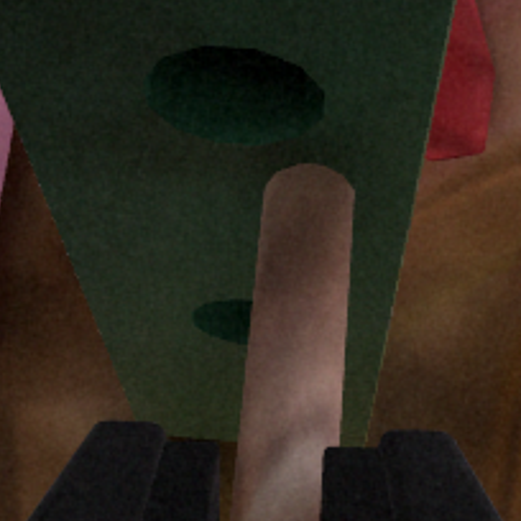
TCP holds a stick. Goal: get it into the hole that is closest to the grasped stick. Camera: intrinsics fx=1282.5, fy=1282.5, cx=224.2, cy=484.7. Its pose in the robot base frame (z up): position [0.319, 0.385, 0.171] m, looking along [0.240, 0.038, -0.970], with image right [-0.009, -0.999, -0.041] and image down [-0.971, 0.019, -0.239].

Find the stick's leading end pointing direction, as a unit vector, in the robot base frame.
[0.96, -0.09, -0.27]

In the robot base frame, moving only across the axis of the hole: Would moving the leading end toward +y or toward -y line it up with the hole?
+y

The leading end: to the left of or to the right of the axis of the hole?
Right

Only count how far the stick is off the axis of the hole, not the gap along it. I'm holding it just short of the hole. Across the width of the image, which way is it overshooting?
To the right.

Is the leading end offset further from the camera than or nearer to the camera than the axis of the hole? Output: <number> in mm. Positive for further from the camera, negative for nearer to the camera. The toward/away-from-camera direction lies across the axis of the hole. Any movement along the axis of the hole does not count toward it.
+7.8

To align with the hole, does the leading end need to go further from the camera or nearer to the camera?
Nearer

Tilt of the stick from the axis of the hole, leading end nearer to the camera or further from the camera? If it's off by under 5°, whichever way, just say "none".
Further

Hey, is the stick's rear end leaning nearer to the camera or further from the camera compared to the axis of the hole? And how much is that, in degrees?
Nearer, 15.5°

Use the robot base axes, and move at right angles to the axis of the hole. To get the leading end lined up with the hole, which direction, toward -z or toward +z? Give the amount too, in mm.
+z, 8.1 mm

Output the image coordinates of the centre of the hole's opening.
(234, 98)

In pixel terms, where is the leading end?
(309, 189)

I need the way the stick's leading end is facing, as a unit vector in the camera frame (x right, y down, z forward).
[0.09, -0.87, 0.49]

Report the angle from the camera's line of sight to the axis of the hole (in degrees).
59.8°

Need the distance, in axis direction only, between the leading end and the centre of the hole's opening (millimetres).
2.4 mm

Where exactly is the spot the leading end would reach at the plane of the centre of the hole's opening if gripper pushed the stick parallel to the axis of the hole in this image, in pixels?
(312, 161)

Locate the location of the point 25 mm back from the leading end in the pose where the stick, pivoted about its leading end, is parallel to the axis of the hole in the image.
(278, 510)
